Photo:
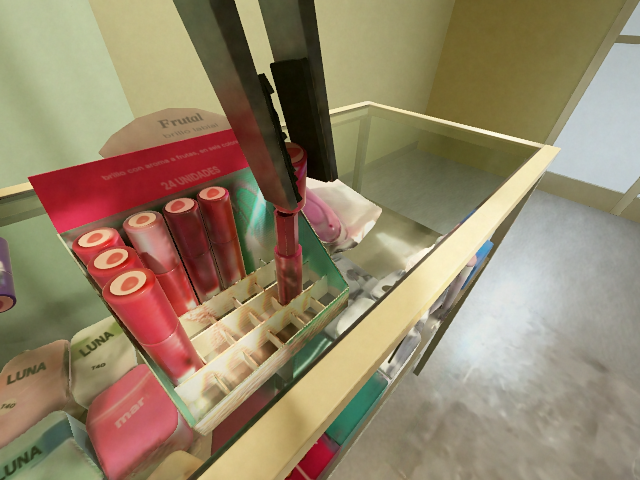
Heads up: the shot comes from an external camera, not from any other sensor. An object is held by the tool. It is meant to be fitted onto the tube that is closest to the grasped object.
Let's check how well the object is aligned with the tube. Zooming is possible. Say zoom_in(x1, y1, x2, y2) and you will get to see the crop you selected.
zoom_in(240, 160, 340, 260)
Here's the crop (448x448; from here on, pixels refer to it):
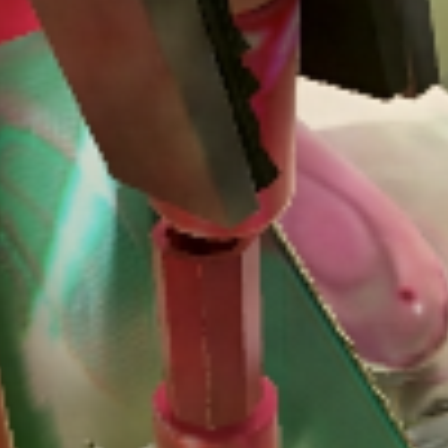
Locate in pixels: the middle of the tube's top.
[205, 232]
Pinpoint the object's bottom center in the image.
[220, 185]
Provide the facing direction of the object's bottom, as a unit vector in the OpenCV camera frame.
[-0.07, 0.57, 0.82]
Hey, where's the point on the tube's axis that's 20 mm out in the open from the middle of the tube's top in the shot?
[195, 79]
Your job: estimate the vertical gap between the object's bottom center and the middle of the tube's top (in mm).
7 mm
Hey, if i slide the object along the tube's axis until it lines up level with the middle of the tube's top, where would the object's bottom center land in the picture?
[223, 234]
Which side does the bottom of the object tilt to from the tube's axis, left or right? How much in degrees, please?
0°
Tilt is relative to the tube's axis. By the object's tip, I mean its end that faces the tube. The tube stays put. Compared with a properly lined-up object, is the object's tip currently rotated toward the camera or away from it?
The tip is rotated 15° away from the camera.
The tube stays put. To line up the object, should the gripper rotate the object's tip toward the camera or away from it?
Rotate the tip 15° toward the camera.
